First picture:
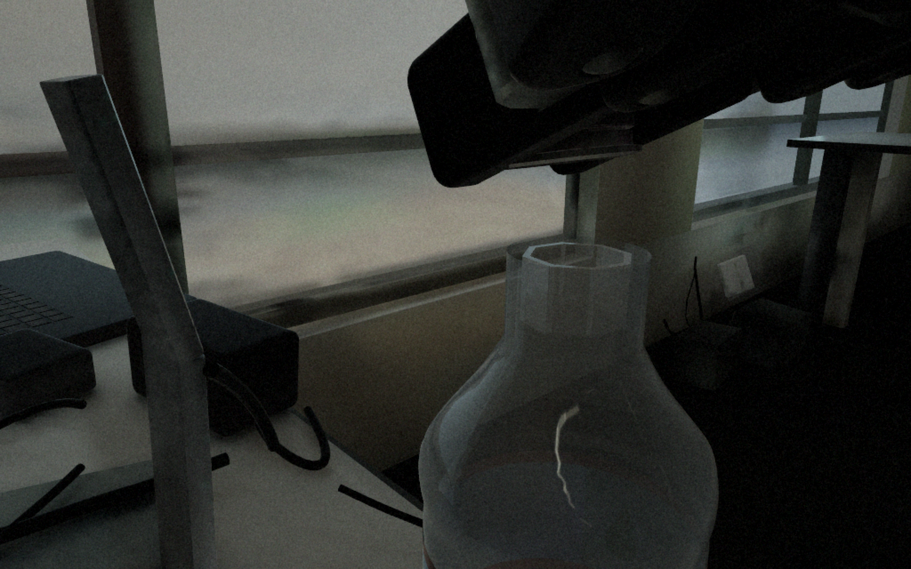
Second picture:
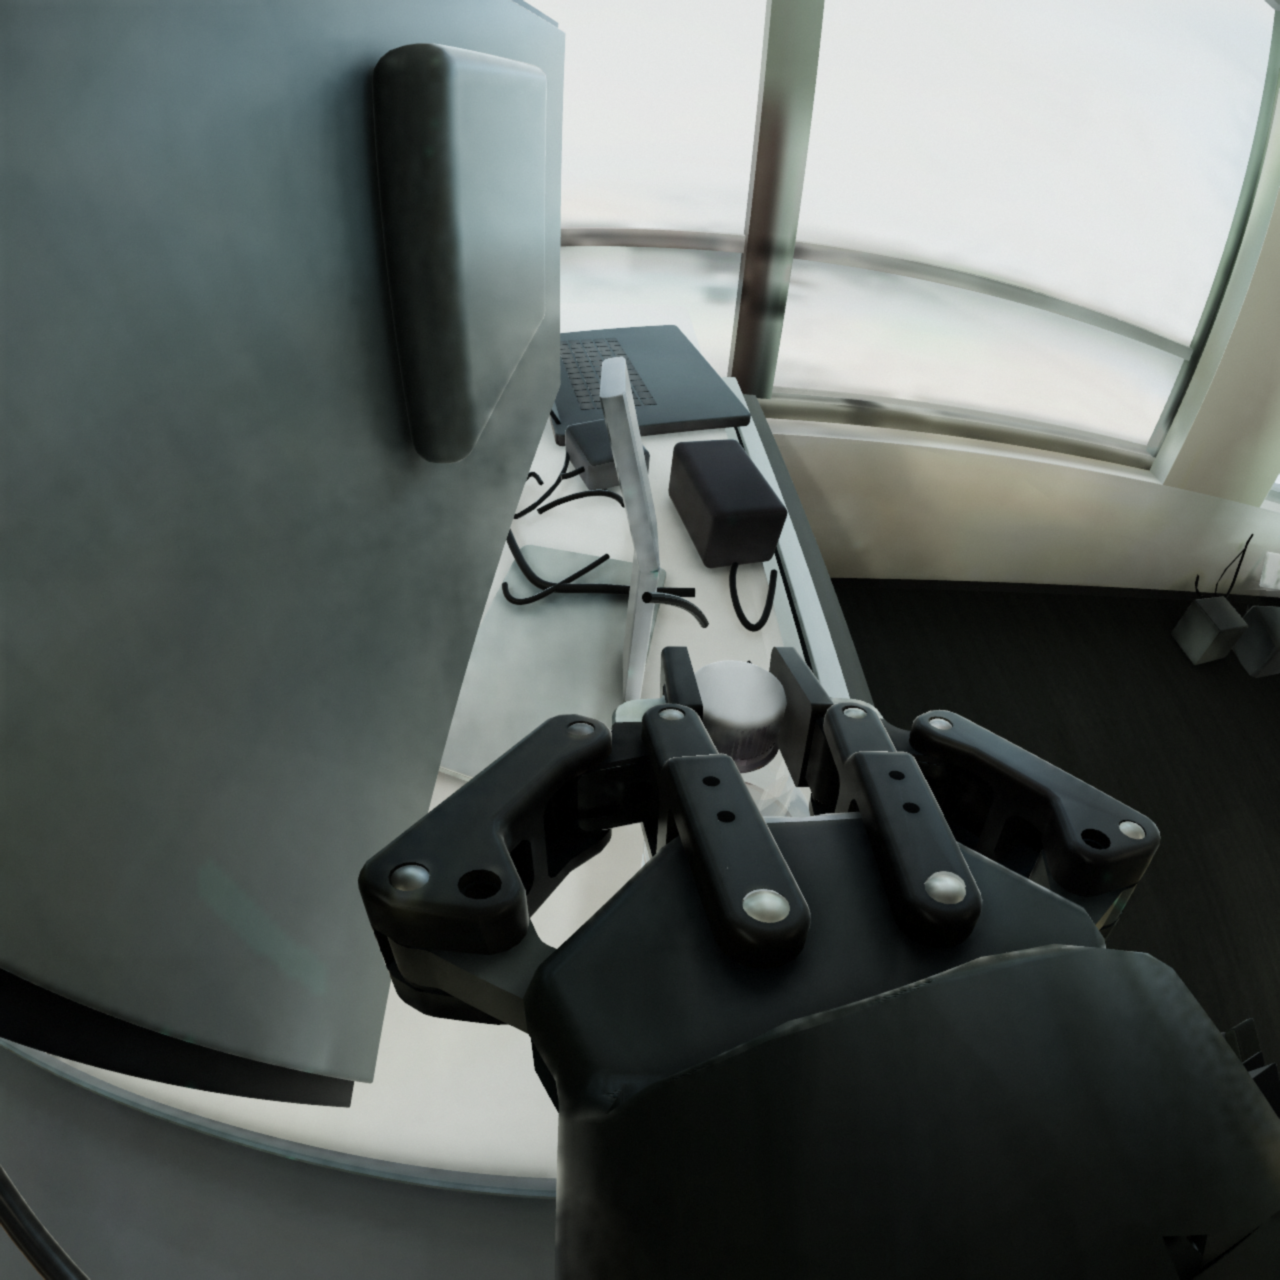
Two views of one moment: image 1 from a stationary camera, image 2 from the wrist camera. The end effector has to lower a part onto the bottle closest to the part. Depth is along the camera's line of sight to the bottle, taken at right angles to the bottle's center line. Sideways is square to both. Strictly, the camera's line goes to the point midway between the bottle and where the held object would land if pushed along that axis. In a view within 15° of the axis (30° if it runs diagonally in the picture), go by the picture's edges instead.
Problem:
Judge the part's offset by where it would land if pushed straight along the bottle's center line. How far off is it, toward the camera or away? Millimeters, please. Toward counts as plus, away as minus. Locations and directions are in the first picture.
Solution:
+11.2 mm

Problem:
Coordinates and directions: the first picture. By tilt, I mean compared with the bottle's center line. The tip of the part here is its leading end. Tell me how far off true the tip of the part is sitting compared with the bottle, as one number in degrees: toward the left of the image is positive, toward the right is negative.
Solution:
-8°

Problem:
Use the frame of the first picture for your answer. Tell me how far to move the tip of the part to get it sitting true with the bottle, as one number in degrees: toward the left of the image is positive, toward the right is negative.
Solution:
8°

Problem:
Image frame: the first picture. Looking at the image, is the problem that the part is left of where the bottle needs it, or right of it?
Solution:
It's left of it.

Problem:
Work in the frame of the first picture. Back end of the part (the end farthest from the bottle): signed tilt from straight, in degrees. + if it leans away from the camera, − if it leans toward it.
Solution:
7°

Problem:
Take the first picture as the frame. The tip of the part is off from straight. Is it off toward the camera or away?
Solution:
toward

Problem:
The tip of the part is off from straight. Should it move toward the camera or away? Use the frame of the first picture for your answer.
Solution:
away
